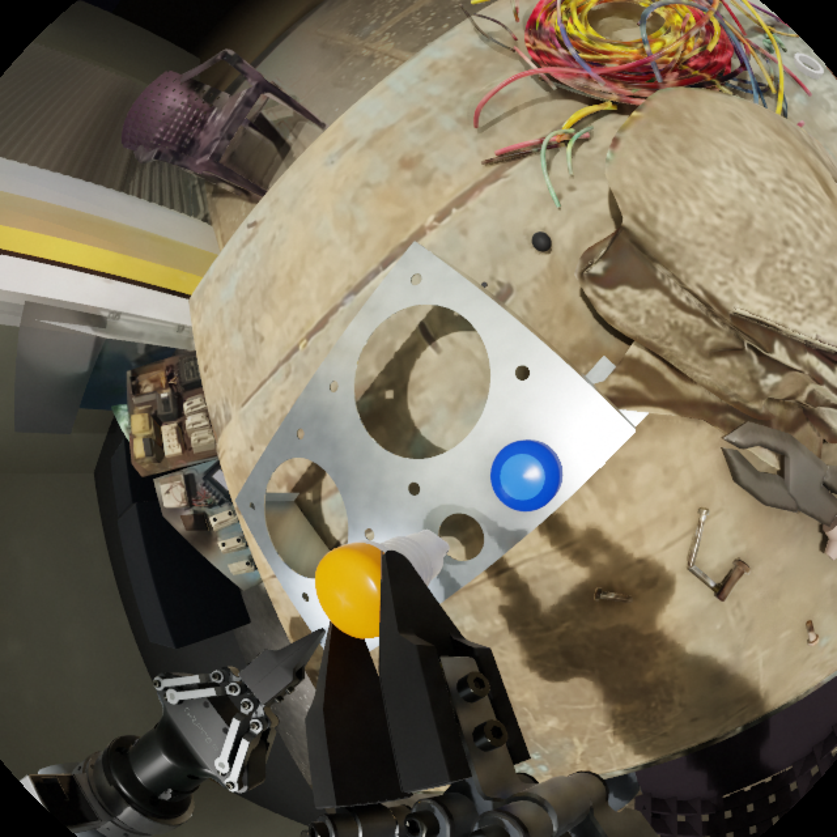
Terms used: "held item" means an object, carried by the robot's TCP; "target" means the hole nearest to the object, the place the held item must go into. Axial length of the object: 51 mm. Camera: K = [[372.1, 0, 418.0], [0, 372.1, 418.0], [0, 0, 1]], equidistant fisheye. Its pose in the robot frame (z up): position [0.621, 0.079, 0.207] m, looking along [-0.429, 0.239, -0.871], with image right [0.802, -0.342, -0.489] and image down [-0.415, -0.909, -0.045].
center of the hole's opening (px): (460, 537)
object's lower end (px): (431, 549)
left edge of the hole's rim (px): (438, 534)
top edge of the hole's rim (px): (461, 513)
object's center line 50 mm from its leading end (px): (345, 598)
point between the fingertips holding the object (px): (361, 581)
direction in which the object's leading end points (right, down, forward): [0.48, 0.03, 0.88]
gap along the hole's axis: 25.3 mm
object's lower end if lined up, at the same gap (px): (433, 553)
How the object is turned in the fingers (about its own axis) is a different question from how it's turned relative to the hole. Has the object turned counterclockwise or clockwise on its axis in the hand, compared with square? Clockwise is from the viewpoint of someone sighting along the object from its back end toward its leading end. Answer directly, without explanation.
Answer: counterclockwise
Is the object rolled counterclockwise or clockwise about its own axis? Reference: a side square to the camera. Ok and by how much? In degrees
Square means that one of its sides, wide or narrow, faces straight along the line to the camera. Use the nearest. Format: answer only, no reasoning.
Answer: counterclockwise, 24°
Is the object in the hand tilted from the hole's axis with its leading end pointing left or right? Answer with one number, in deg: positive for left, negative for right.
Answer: 0
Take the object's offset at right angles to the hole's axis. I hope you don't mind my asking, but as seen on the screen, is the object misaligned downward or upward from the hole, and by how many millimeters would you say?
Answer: Upward, 1.2 mm
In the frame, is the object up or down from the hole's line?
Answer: It's up from the line in the frame.
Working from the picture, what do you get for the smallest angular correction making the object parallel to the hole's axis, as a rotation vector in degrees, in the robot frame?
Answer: [-1, 0, 0]
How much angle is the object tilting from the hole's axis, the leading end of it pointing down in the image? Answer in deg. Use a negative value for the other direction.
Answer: -1
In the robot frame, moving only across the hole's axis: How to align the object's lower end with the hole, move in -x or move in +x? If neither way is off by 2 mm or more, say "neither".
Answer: neither
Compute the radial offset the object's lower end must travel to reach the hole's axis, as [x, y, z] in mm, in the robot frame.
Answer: [0.3, -1.5, 0.0]
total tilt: 1°
